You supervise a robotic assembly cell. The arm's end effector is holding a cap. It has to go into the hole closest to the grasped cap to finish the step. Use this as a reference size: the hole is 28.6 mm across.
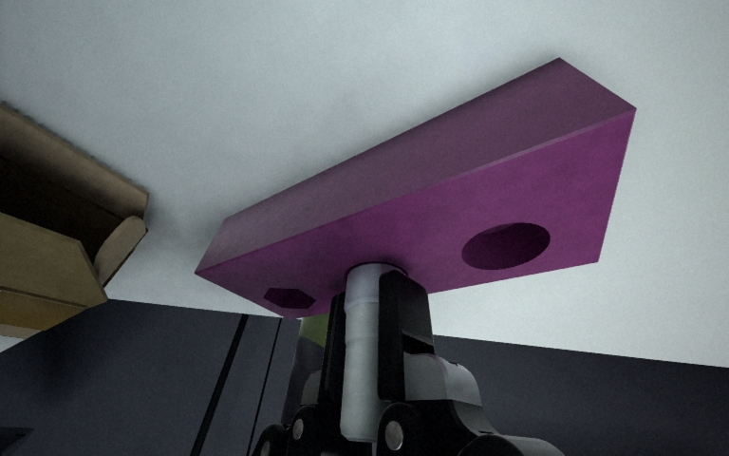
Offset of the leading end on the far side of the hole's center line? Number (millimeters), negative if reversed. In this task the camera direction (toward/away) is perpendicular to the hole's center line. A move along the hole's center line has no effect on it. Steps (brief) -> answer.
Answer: Leading end at [377, 279], hole at [376, 279]
Gap along the axis ≈ 2.5 mm
Pushed straight in, it lands at [377, 273]
Its miss has a component of 5.2 px toward the camera
Scale that way ≈ 1.15 px/mm
Offset = 5.2 / 1.15 = 4.5 mm
Final answer: -4.5
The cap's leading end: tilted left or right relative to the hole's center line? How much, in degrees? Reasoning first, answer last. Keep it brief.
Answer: Leading end at [377, 279]
50 mm back along its center line: [372, 434]
If it were straight, that would be at [375, 434]
The difference has a component of 2.3 px left
At about 3.48 px/mm, that's 2.3 / 3.48 = 0.7 mm
Its rear end leans asin(0.7 / 50) = 1° that way, so its leading end points right
Final answer: right, 1°
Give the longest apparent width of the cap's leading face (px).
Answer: 60 px
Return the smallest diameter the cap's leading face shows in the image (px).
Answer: 29 px
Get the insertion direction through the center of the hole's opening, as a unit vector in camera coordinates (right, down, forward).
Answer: [0.05, -0.76, 0.65]
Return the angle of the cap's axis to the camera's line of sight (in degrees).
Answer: 61°
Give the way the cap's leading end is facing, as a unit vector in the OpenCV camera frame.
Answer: [0.06, -0.76, 0.65]
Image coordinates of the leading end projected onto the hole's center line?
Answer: [376, 284]
